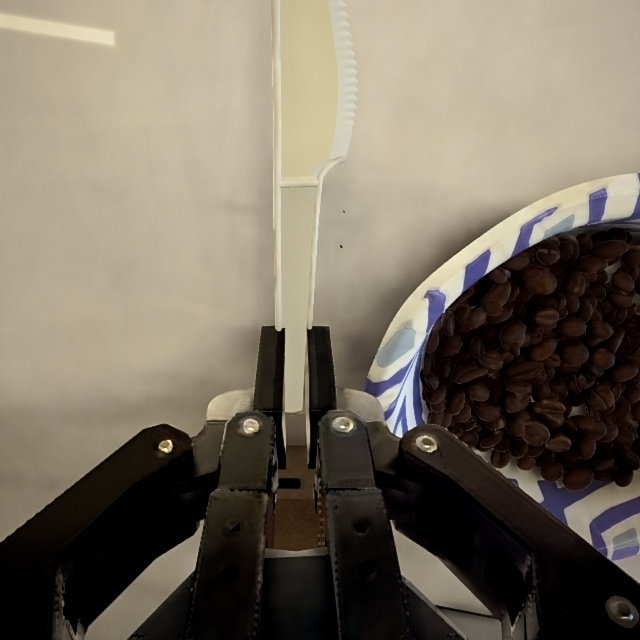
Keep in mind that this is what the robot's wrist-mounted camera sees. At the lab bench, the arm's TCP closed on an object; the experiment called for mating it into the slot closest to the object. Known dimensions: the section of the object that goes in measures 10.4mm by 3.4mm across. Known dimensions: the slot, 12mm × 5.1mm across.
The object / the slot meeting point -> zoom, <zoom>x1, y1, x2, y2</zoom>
<zoom>170, 350, 390, 570</zoom>
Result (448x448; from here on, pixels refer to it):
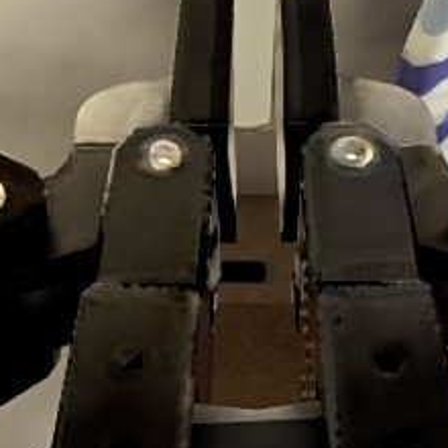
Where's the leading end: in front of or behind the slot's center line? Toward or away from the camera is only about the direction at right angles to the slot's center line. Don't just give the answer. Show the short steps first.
Leading end at (248, 129), slot at (232, 271)
Gap along the axis ≈ 35.0 mm
Pushed straight in, it lands at (240, 287)
Its miss has a component of 15.8 px toward the viewer
Scale that way ≈ 4.2 px/mm
Offset = 15.8 / 4.2 = 3.8 mm
Final answer: in front
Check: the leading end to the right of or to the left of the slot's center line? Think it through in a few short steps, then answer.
Leading end at (248, 129), slot at (232, 271)
Gap along the axis ≈ 35.0 mm
Pushed straight in, it lands at (240, 287)
Its miss has a component of 9.0 px to the right
Scale that way ≈ 5.68 px/mm
Offset = 9.0 / 5.68 = 1.6 mm
Final answer: right
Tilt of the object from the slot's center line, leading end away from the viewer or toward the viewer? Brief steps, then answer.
Leading end at (248, 129)
20 mm back along its center line: (250, 37)
If it were straight, that would be at (253, 26)
The difference has a component of 10.2 px toward the viewer
At about 3.72 px/mm, that's 10.2 / 3.72 = 2.7 mm
Its rear end leans asin(2.7 / 20) = 8° that way, so its leading end points away from the viewer
Final answer: away
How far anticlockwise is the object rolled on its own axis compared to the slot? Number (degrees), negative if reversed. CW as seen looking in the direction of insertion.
4
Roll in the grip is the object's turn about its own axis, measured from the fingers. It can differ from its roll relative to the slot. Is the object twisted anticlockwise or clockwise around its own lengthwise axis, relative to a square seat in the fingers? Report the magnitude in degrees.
5 deg anticlockwise
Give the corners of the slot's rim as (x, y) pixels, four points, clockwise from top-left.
(198, 260), (265, 261), (266, 282), (198, 281)
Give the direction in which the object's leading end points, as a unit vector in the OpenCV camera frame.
[-0.04, 0.79, 0.61]
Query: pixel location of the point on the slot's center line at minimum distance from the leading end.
(239, 114)
